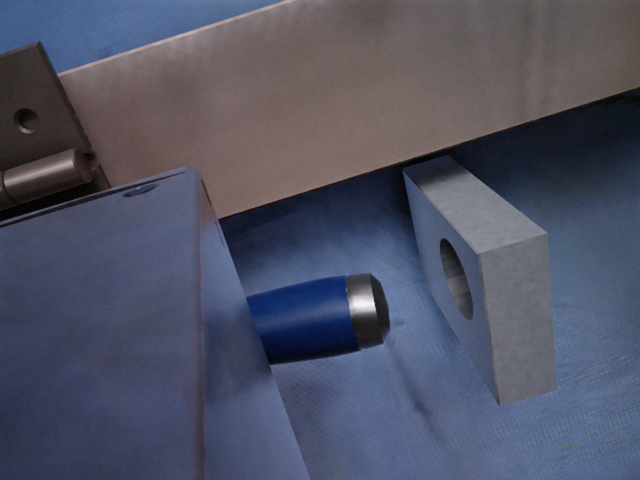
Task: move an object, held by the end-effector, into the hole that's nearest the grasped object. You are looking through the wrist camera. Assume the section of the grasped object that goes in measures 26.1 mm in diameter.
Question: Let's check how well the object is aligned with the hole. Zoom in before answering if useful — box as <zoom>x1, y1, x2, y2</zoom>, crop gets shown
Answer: <zoom>110, 50, 500, 440</zoom>
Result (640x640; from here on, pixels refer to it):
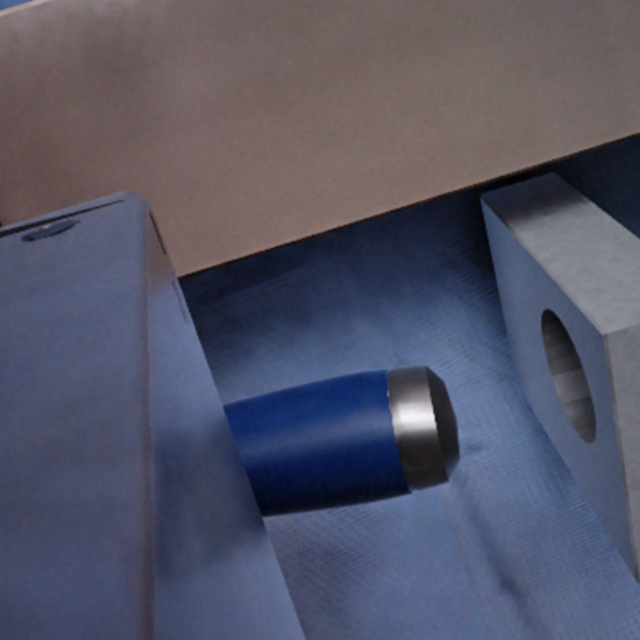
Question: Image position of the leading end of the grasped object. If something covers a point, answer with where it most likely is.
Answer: (456, 419)
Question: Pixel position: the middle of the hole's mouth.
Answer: (567, 375)
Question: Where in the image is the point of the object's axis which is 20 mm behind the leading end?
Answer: (362, 436)
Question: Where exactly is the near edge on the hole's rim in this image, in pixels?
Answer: (583, 370)
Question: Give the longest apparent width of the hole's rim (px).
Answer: 142 px
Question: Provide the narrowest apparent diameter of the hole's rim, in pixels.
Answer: 32 px
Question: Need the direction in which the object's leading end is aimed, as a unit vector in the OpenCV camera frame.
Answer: [0.97, -0.20, -0.12]
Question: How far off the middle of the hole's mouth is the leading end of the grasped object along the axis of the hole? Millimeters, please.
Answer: 27.6 mm
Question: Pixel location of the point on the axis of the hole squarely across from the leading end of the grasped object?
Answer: (448, 410)
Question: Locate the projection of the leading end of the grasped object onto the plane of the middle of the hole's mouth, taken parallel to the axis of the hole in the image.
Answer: (586, 381)
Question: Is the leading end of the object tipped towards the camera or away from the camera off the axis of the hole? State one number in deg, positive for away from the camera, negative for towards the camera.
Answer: -5.4
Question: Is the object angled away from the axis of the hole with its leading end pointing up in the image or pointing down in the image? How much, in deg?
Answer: down, 5.7°
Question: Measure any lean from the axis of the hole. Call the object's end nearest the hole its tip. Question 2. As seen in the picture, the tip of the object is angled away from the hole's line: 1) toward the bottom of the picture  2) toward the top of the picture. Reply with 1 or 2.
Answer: 1
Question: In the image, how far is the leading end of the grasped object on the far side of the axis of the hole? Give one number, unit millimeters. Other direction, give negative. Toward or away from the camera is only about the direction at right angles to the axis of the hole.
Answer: -14.5
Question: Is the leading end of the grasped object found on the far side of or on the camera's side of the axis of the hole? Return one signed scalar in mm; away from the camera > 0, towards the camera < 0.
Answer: -14.5
